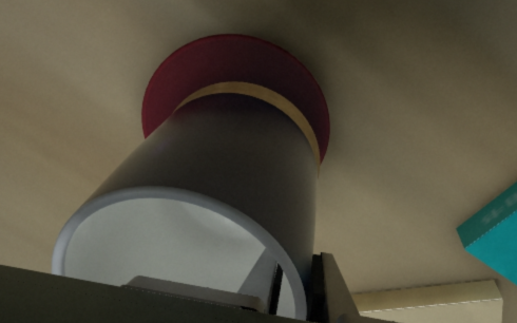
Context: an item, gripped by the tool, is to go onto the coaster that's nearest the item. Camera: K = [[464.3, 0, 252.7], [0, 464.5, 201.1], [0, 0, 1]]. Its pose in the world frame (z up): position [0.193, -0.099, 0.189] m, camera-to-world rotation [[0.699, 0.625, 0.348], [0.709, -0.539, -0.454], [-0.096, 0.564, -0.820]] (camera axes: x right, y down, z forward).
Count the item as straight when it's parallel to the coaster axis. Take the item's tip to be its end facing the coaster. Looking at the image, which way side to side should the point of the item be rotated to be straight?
Left
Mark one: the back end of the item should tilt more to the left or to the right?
right
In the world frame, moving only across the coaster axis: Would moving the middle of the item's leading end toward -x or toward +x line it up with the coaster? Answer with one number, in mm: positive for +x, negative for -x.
-10.8
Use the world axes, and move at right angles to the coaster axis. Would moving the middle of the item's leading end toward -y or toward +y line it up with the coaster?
+y
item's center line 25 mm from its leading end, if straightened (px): (232, 188)
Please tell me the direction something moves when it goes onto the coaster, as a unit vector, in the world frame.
[0.00, 0.00, -1.00]
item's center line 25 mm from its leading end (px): (228, 184)
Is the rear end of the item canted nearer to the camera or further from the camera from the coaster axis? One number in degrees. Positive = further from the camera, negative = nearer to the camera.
-3
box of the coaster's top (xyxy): [142, 36, 329, 209]
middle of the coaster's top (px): (234, 132)
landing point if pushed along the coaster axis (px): (241, 154)
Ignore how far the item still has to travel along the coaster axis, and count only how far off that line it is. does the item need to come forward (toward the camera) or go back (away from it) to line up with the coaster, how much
forward, 10.9 mm
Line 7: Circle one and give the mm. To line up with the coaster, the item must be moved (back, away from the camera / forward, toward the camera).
Forward, toward the camera, 10.9 mm
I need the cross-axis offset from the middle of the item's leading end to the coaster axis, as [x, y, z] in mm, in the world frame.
[-10.8, 6.2, 0.0]
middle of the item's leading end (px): (239, 160)
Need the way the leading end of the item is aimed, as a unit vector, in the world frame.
[0.10, 0.00, -0.99]
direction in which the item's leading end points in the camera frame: [0.17, -0.49, 0.85]
